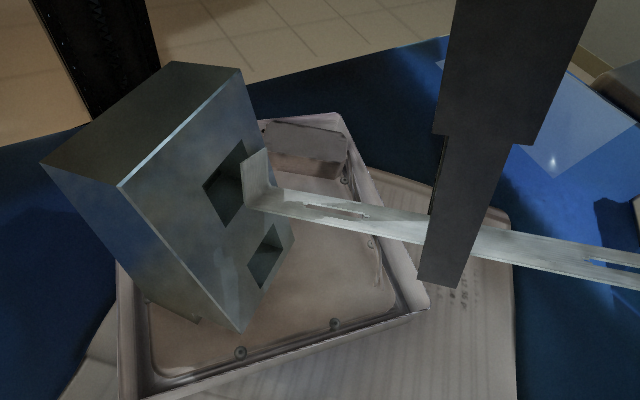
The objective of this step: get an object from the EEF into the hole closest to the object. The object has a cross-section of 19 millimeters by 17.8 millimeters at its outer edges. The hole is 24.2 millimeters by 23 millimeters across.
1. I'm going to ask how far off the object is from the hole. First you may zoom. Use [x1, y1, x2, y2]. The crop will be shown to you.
[190, 50, 460, 320]
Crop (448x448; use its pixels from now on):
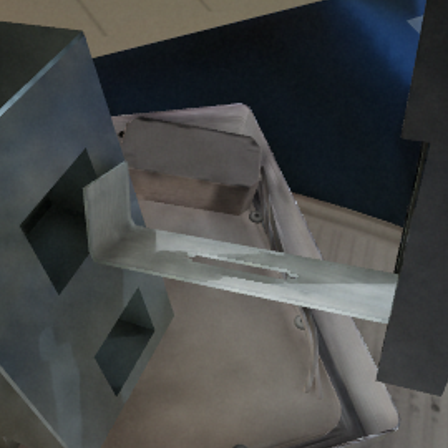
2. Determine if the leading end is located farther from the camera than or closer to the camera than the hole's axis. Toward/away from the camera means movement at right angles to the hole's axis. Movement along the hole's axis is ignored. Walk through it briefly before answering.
Leading end at (107, 209), hole at (72, 222)
Gap along the axis ≈ 2.6 mm
Pushed straight in, it lands at (98, 207)
Its miss has a component of 22.0 px farther from the camera
Scale that way ≈ 2.52 px/mm
Offset = 22.0 / 2.52 = 8.7 mm
=> farther
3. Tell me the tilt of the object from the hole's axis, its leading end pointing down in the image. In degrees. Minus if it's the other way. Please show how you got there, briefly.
Leading end at (107, 209)
50 mm back along its center line: (320, 247)
If it were straight, that would be at (315, 260)
The difference has a component of 14.4 px up in the image
At about 4.88 px/mm, that's 14.4 / 4.88 = 3.0 mm
Its back end leans asin(3.0 / 50) = 3° that way, so its leading end points down in the image
=> +3
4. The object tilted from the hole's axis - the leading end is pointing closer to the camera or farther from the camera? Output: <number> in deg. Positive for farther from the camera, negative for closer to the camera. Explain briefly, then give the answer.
If it were straight, the object would be seen about 58° from end-on
It's seen about 62° from end-on
Its back end leans 62 - 58 = 4° farther from the camera, so its leading end points closer to the camera
=> -4
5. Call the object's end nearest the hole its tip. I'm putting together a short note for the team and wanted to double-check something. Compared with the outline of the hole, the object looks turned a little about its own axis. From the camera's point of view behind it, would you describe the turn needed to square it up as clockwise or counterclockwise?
Counterclockwise
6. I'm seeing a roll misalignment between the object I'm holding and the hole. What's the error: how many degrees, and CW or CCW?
22° CW
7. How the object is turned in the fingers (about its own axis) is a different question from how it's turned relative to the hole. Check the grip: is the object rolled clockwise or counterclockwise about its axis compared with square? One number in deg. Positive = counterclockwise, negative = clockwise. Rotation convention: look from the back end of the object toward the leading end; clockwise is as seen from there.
-14
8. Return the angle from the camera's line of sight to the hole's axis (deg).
55
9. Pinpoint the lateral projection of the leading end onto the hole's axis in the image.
(81, 225)
